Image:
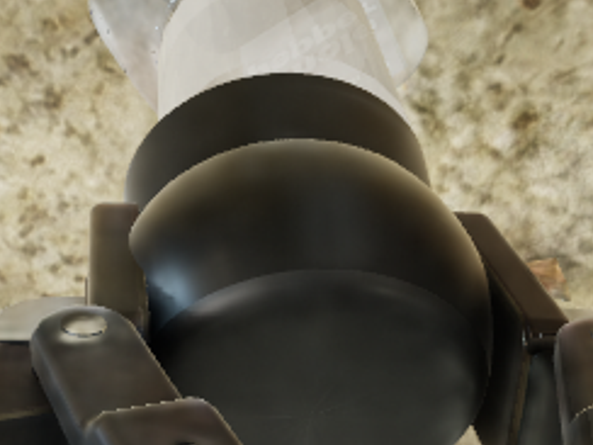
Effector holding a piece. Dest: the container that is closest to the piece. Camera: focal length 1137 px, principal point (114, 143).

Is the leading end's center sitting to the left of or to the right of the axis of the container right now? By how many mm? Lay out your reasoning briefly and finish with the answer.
Leading end at (273, 194), container at (287, 171)
Gap along the axis ≈ 6.1 mm
Pushed straight on, it lands at (270, 174)
Its miss has a component of 17.3 px left
Scale that way ≈ 6.19 px/mm
Offset = 17.3 / 6.19 = 2.8 mm
Final answer: 2.8 mm left
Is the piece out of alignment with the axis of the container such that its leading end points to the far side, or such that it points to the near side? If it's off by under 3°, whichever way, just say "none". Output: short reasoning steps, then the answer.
Leading end at (273, 194)
30 mm back along its center line: (296, 337)
If it were straight, that would be at (293, 313)
The difference has a component of 25.7 px to the far side
At about 5.74 px/mm, that's 25.7 / 5.74 = 4.5 mm
Its rear end leans asin(4.5 / 30) = 9° that way, so its leading end points to the near side
Final answer: near side
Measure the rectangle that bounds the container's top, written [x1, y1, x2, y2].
[159, 55, 418, 274]
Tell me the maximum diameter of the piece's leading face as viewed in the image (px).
303
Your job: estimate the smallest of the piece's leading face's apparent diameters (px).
226
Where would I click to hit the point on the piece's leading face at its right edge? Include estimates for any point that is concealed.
(425, 169)
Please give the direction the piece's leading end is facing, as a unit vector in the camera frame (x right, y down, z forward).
[0.00, -0.62, 0.78]
